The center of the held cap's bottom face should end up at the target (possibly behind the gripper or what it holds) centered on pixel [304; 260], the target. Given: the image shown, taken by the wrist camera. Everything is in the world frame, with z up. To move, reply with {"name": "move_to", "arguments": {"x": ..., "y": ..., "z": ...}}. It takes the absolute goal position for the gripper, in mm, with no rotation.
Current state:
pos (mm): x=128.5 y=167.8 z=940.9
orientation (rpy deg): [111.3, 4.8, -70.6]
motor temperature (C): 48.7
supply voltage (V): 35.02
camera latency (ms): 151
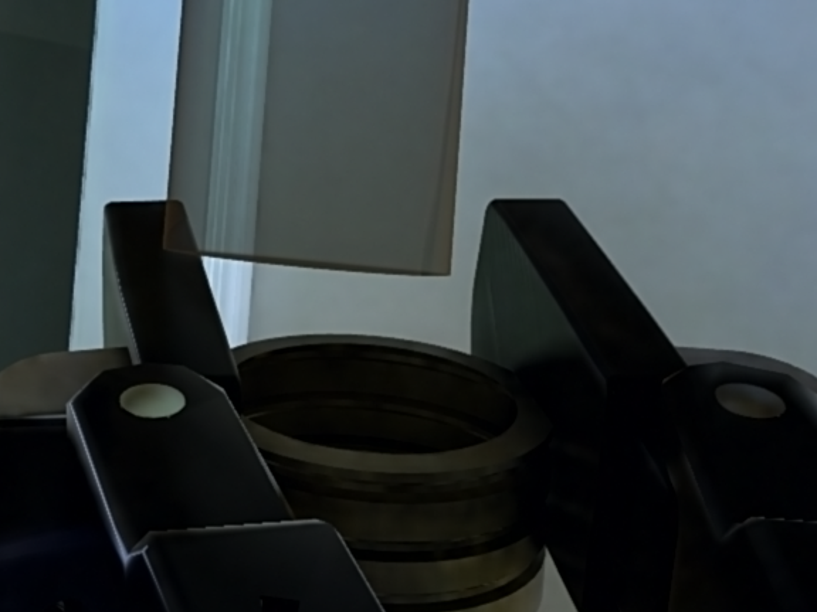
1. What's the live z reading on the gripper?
940.9 mm
